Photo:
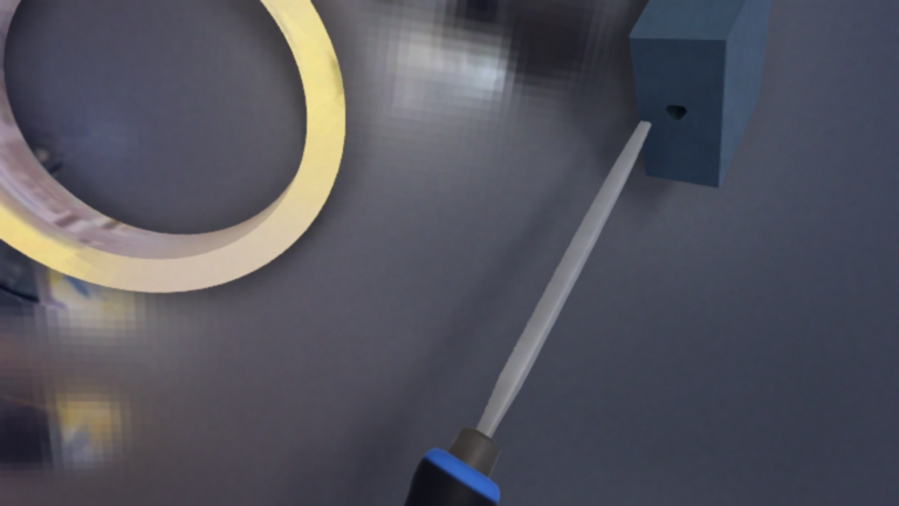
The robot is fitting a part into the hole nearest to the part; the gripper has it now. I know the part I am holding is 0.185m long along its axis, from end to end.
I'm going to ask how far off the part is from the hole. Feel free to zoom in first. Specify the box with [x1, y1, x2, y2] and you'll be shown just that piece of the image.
[580, 90, 710, 220]
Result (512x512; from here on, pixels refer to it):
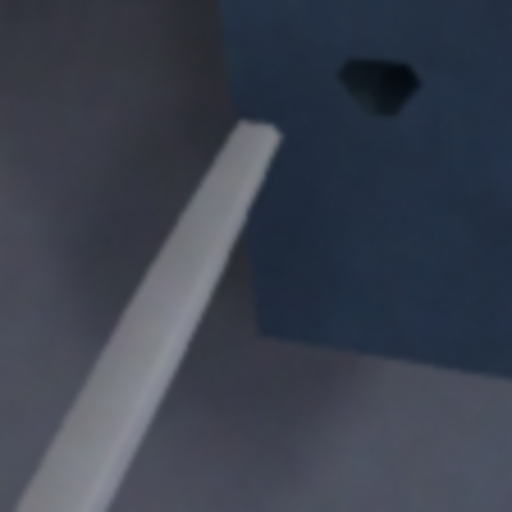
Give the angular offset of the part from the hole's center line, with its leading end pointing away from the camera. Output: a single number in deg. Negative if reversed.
0
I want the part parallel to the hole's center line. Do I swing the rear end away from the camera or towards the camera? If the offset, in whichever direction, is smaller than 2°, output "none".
none
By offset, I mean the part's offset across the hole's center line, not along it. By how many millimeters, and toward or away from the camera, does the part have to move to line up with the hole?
3.1 mm toward the camera.
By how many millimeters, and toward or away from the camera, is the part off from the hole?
3.1 mm away from the camera.
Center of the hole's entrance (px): (379, 88)
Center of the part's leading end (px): (255, 135)
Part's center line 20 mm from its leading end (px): (143, 351)
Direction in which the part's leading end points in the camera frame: [0.50, -0.80, 0.32]
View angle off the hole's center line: 47°
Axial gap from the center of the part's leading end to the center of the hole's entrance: 4.9 mm
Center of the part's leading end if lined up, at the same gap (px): (353, 140)
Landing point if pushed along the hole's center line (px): (281, 85)
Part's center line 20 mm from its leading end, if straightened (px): (143, 351)
